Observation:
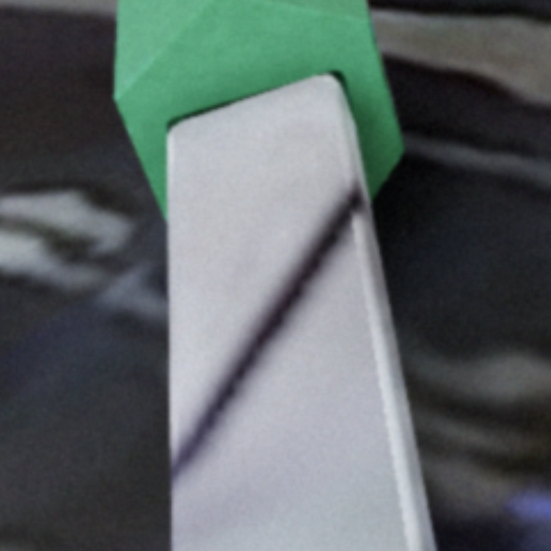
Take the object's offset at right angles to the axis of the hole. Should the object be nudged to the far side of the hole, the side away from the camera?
Yes
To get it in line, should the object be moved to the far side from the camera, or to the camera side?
To the far side from the camera, 2.7 mm.
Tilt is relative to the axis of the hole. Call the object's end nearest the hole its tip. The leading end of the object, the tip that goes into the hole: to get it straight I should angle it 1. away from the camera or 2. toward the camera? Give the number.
1
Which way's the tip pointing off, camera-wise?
Toward the camera.
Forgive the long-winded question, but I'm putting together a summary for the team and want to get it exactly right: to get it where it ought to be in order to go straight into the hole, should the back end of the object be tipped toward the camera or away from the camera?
Toward
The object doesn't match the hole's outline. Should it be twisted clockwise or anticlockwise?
clockwise
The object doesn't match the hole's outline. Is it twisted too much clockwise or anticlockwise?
anticlockwise
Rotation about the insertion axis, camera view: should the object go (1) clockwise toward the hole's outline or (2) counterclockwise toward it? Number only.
1
